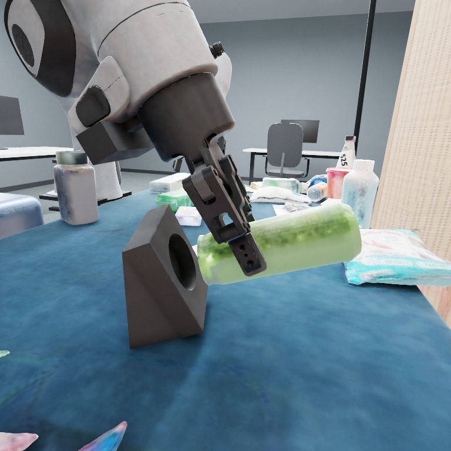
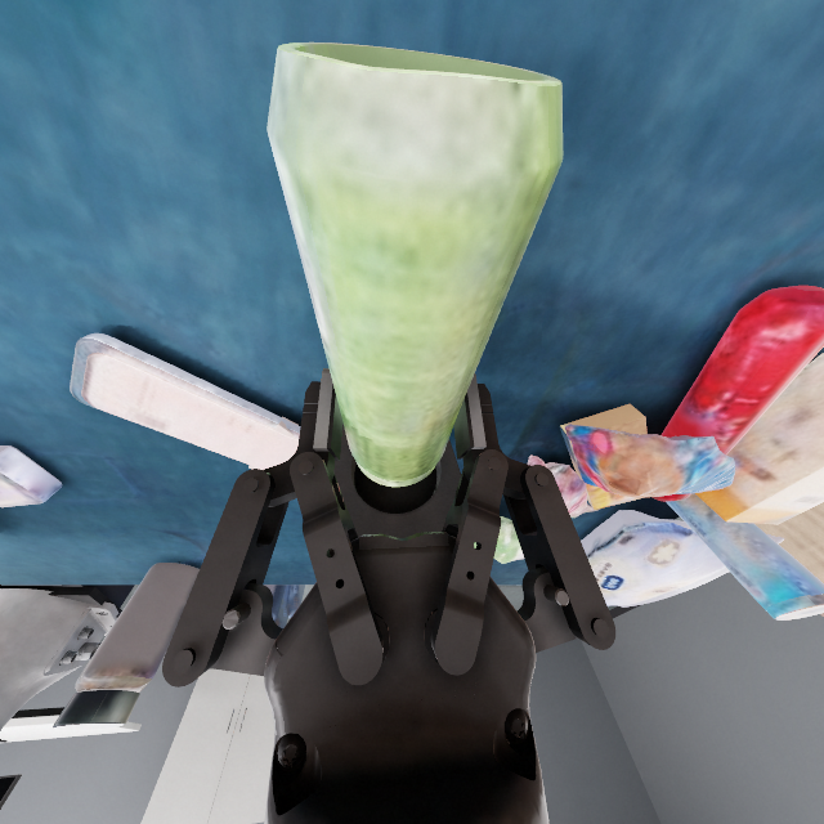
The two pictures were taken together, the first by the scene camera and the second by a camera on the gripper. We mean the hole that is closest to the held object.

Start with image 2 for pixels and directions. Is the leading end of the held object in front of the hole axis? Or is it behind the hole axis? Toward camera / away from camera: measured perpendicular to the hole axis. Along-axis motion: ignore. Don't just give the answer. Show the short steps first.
Image 2: leading end at [397, 446], hole at [396, 466]
Image 1: leading end at [204, 260], hole at [183, 261]
Let g be the gap along the axis, d the offset away from image 2's camera, and s the offset to the right in image 2
s ≈ -0.7 mm
In image 2 it looks 12.1 mm out along the axis: 0.29 g + 0.96 d + 0.01 s = 12.1
In image 1 it looks 21.0 mm out along the axis: 0.93 g + 0.09 d - 0.35 s = 21.0
Solving: g = 21.7 mm, d = 6.0 mm
So: behind
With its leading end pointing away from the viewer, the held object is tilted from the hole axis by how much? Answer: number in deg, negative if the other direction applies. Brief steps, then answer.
If it were straight, the held object would be seen about 21° from end-on
It's seen about 27° from end-on
Its tail end leans 27 - 21 = 6° away from the viewer, so its leading end points toward the viewer
So: -6
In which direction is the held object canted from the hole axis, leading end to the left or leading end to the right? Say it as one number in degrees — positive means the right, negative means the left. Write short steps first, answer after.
Leading end at [397, 446]
50 mm back along its center line: [400, 397]
If it were straight, that would be at [399, 407]
The difference has a component of 0.1 px to the right
At about 2.14 px/mm, that's 0.1 / 2.14 = 0.0 mm
Its tail end leans asin(0.0 / 50) = 0° that way
So: 0
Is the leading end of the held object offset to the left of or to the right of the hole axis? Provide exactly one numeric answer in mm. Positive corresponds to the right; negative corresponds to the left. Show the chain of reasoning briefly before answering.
Leading end at [397, 446], hole at [396, 466]
Gap along the axis ≈ 21.7 mm
Pushed straight in, it lands at [396, 457]
Its miss has a component of 0.9 px to the left
Scale that way ≈ 1.45 px/mm
Offset = 0.9 / 1.45 = 0.6 mm
So: -0.6
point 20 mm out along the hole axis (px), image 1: [200, 255]
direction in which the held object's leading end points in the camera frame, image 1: [-0.96, 0.22, 0.17]
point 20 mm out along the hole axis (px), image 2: [397, 456]
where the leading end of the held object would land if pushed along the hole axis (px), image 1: [185, 266]
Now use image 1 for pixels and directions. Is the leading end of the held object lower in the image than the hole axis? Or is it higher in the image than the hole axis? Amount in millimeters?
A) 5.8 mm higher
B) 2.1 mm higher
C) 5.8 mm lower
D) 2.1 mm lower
C
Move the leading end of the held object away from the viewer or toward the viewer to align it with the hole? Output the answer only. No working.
toward
